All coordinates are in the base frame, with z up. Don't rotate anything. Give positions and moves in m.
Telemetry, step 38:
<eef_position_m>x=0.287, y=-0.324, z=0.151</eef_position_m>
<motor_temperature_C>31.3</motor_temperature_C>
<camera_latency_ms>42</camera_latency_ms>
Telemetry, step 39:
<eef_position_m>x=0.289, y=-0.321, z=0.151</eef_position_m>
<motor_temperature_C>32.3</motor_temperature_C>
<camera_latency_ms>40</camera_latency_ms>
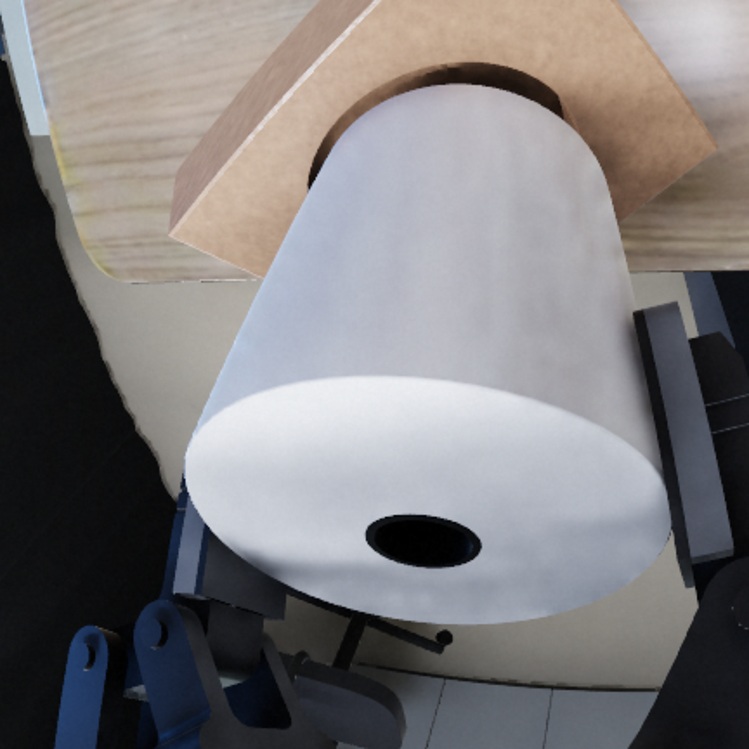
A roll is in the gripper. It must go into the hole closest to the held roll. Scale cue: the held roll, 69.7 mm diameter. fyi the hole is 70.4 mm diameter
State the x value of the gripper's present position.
0.289 m
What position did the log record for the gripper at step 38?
x=0.287, y=-0.324, z=0.151
